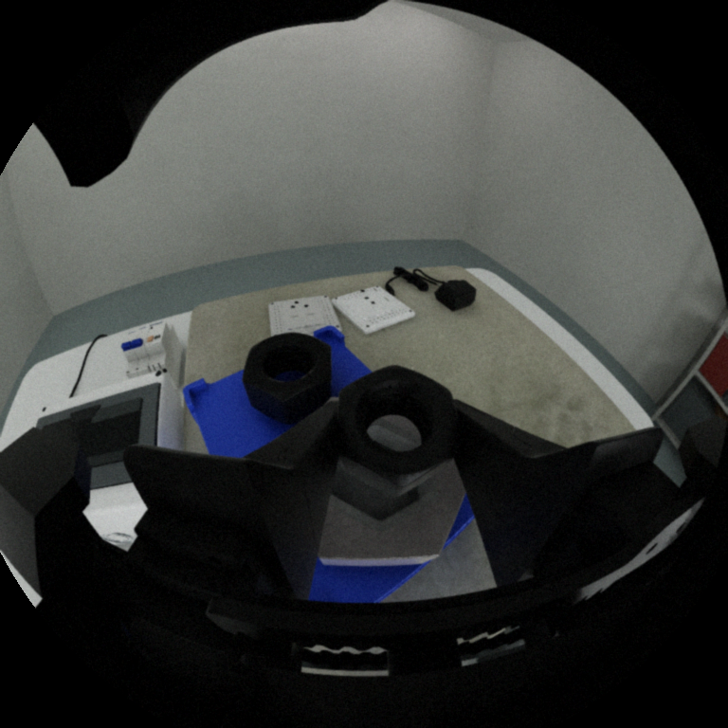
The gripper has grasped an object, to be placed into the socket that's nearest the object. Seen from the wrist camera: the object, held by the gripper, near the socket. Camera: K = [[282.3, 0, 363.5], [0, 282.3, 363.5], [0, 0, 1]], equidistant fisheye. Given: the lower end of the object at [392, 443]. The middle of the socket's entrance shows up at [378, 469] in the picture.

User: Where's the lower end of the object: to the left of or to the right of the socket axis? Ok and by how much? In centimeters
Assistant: 0.26 cm right
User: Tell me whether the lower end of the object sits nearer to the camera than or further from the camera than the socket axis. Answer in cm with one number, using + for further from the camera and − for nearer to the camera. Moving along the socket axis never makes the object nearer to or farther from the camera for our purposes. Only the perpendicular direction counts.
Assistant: 0.44
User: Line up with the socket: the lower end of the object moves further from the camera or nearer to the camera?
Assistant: nearer
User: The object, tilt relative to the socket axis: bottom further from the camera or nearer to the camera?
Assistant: further
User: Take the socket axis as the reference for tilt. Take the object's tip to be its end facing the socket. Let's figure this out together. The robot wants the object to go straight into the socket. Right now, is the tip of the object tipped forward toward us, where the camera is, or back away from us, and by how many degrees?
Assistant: Back away from us, 11 degrees.
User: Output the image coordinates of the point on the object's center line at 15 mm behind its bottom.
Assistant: [395, 430]
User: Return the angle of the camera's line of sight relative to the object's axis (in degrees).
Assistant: 20
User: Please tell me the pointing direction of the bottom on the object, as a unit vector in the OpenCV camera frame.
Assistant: [0.00, 0.58, 0.81]
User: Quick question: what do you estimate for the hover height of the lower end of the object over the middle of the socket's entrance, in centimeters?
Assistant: 1.89
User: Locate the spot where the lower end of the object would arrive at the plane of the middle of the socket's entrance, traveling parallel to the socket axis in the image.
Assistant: [386, 462]
